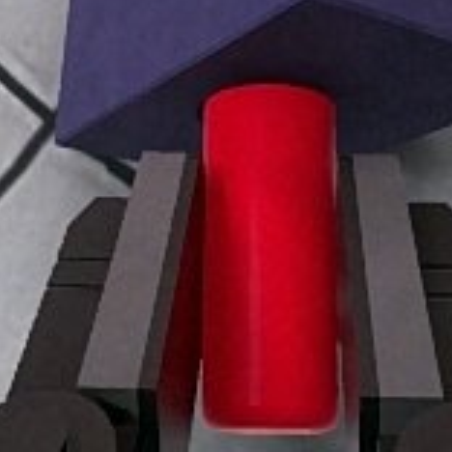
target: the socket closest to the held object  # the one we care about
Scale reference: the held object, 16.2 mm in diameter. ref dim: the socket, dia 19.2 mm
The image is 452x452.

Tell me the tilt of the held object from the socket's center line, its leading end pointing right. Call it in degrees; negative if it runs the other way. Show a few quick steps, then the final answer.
Leading end at (269, 106)
30 mm back along its center line: (269, 364)
If it were straight, that would be at (268, 364)
The difference has a component of 1.0 px right
At about 9.02 px/mm, that's 1.0 / 9.02 = 0.1 mm
Its tail end leans asin(0.1 / 30) = 0° that way
Answer: 0
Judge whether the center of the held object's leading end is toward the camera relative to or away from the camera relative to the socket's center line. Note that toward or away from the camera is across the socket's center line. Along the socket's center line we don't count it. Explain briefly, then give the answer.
Leading end at (269, 106), socket at (268, 115)
Gap along the axis ≈ 1.3 mm
Pushed straight in, it lands at (269, 96)
Its miss has a component of 18.7 px toward the camera
Scale that way ≈ 2.64 px/mm
Offset = 18.7 / 2.64 = 7.1 mm
Answer: Toward
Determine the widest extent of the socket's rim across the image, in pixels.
145 px
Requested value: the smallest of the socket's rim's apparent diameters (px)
48 px
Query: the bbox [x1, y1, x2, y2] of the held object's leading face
[205, 83, 334, 127]
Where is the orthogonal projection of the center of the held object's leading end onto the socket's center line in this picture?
(268, 124)
